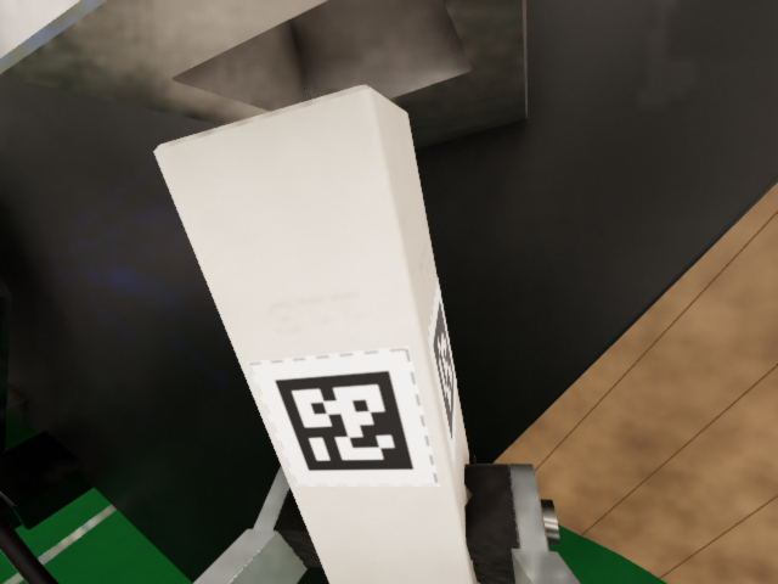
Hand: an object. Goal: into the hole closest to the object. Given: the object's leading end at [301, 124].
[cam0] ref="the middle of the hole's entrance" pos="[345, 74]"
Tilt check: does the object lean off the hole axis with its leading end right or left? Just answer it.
left

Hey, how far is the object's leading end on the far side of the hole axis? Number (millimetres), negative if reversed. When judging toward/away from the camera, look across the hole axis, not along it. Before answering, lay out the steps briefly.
Leading end at [301, 124], hole at [345, 74]
Gap along the axis ≈ 3.9 mm
Pushed straight in, it lands at [295, 99]
Its miss has a component of 16.5 px away from the camera
Scale that way ≈ 2.59 px/mm
Offset = 16.5 / 2.59 = 6.4 mm
Answer: 6.4

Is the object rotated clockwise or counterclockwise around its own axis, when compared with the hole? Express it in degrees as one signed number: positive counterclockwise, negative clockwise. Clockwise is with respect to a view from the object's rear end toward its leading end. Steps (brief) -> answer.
Across its leading end, its midline runs from [220, 147] to [393, 99]
Matched to the hole, that would run from [228, 147] to [389, 97]
So it's rolled about 9° clockwise
Answer: -9

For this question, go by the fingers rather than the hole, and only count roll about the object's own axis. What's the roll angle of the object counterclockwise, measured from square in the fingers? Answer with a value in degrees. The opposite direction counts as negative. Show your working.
Across its leading end, its midline runs from [220, 147] to [393, 99]
Square in the fingers, that would run from [221, 147] to [393, 98]
So it's rolled about 1° clockwise
Answer: -1

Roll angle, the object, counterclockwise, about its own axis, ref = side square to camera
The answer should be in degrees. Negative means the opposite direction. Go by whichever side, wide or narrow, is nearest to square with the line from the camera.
22

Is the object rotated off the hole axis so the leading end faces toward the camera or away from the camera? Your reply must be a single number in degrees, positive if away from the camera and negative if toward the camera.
-8

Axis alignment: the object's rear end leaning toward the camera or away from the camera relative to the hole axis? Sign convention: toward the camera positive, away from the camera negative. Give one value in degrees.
-8

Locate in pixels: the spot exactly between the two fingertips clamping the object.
[405, 474]

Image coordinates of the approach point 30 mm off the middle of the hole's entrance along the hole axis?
[385, 274]

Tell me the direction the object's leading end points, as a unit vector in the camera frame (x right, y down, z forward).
[-0.21, -0.92, -0.33]

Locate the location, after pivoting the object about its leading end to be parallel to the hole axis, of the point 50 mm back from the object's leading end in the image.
[363, 401]

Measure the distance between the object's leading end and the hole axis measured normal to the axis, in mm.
10.5 mm
